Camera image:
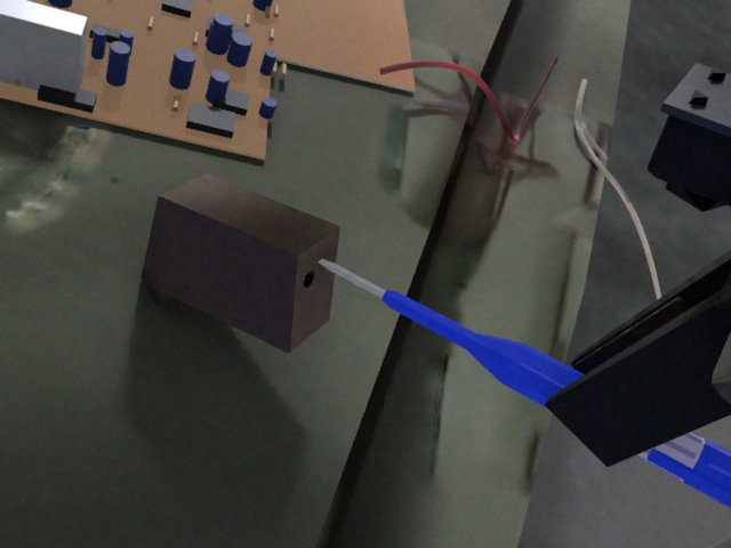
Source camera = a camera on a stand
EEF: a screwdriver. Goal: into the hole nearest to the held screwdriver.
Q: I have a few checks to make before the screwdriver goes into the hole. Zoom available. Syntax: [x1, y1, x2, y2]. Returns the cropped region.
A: [260, 210, 380, 330]
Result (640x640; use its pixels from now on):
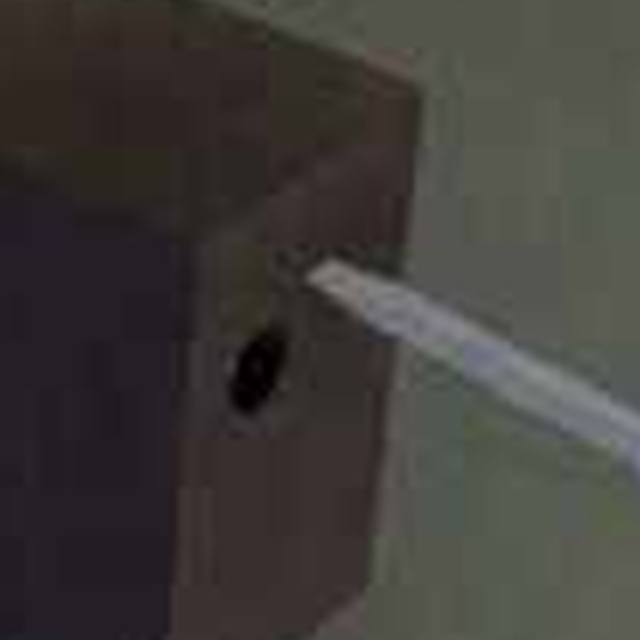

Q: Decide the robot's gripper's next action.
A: Tilt the screwdriver's tail end 5° toward the top of the picture and 4° nearer to the camera, pivoting on its leading end. Move the screwdriver 7.7 mm toward the bottom of the picture and 1.1 mm nearer to the camera. Then push it straight in.
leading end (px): (317, 268)
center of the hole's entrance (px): (259, 370)
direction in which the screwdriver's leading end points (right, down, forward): [-0.84, -0.44, 0.32]
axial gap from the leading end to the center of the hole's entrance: 0.4 mm
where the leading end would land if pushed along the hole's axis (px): (312, 266)
